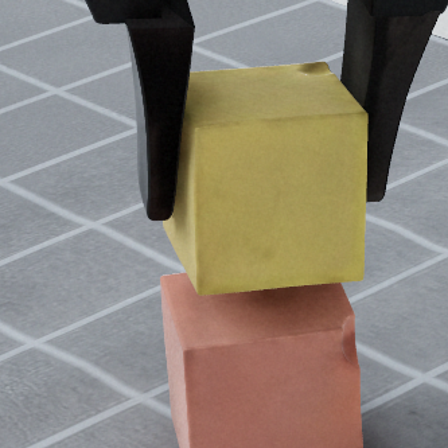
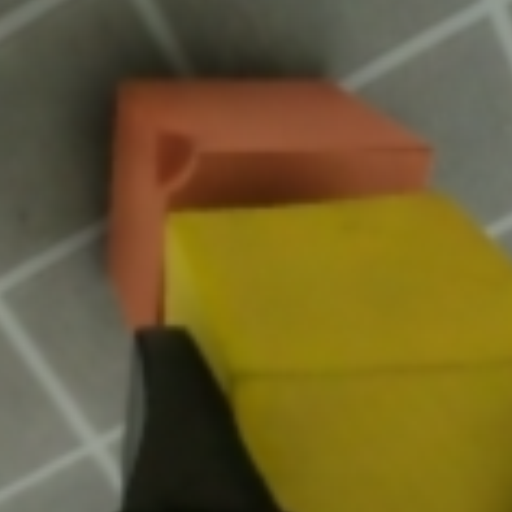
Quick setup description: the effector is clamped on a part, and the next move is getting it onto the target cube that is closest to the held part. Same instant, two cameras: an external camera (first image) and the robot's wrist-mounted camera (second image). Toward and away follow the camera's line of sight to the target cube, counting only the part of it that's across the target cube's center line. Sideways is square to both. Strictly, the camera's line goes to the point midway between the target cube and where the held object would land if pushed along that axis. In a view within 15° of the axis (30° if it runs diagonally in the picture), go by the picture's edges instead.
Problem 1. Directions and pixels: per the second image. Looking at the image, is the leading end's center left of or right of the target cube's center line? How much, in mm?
left, 3.4 mm
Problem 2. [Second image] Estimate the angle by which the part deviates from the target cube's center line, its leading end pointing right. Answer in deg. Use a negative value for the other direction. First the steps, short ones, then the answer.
Leading end at [294, 320]
30 mm back along its center line: [374, 474]
If it were straight, that would be at [400, 467]
The difference has a component of 25.1 px left
At about 9.95 px/mm, that's 25.1 / 9.95 = 2.5 mm
Its tail end leans asin(2.5 / 30) = 5° that way, so its leading end points right
Answer: 5
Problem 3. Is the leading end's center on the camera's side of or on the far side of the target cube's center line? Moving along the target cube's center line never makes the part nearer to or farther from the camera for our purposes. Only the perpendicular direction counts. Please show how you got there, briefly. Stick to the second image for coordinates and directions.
The second image: leading end at [294, 320], target cube at [289, 270]
The first image: leading end at [261, 254], target cube at [258, 298]
Let g be the gap along the axis, d the offset away from the second image's camera, and s the offset to the right in the second image
s ≈ -3.4 mm
In the second image it looks 5.6 mm out along the axis: 0.56 g + 0.83 d + 0.02 s = 5.6
In the first image it looks 8.7 mm out along the axis: 0.89 g + 0.31 d - 0.33 s = 8.7
Solving: g = 8.0 mm, d = 1.4 mm
Answer: far side
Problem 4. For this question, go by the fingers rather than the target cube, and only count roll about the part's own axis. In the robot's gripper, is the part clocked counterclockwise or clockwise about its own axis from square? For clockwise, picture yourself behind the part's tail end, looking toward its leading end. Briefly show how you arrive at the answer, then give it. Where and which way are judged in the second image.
Across its leading end, its midline runs from [162, 326] to [428, 315]
Square in the fingers, that would run from [163, 314] to [426, 326]
So it's rolled about 6° counterclockwise
Answer: counterclockwise
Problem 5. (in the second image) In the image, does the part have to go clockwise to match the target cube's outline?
Yes.
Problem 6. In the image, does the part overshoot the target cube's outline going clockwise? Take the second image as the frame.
No.
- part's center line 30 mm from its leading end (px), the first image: [265, 114]
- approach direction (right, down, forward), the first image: [0.05, 0.90, 0.44]
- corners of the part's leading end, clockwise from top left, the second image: [164, 204], [446, 190], [413, 427], [161, 435]
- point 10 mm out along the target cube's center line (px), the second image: [317, 306]
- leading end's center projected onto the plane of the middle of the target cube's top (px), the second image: [273, 291]
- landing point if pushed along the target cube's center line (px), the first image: [264, 290]
